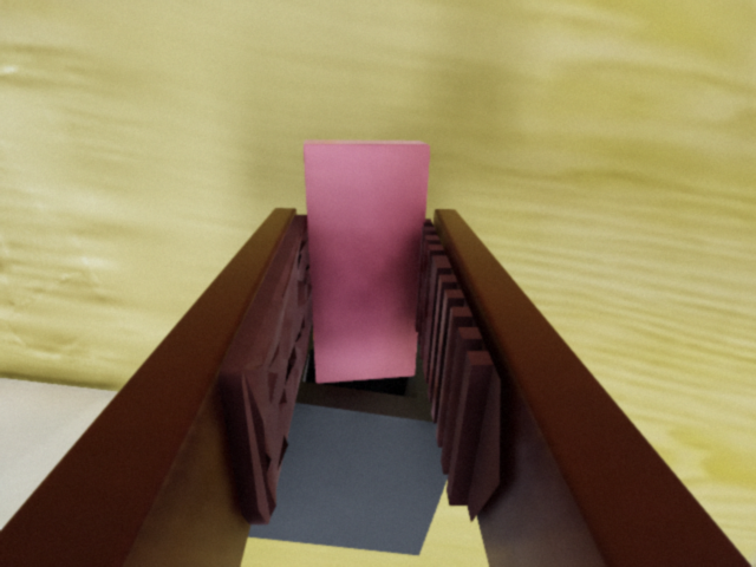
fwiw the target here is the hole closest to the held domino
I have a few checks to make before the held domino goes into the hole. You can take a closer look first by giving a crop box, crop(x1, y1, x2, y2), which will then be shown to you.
crop(190, 90, 580, 480)
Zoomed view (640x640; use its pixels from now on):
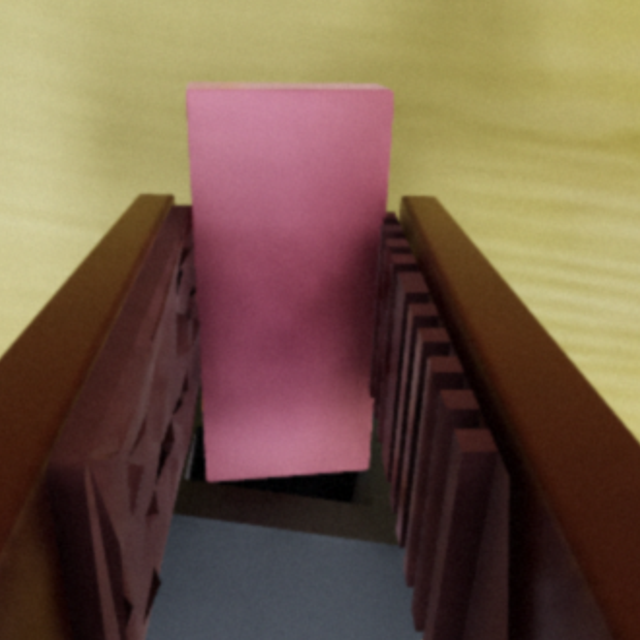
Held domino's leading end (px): [285, 459]
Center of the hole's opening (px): [280, 464]
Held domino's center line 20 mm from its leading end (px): [286, 316]
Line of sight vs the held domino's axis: 54°
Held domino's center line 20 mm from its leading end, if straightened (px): [316, 318]
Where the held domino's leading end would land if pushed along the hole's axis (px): [279, 486]
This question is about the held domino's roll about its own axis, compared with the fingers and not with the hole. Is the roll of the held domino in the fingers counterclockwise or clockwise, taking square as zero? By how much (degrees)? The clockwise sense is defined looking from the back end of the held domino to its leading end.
7° counterclockwise
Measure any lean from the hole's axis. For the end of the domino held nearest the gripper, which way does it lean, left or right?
left
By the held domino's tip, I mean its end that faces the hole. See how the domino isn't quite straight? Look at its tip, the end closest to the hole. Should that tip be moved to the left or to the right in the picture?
Left
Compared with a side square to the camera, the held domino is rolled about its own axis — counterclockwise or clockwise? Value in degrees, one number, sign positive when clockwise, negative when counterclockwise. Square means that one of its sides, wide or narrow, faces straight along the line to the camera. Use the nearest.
-7
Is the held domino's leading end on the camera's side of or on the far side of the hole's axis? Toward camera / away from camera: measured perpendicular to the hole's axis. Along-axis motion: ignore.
Camera's side
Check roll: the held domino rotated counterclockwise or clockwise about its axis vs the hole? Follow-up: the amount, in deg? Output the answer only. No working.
8° counterclockwise
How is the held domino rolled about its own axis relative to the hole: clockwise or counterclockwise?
Counterclockwise
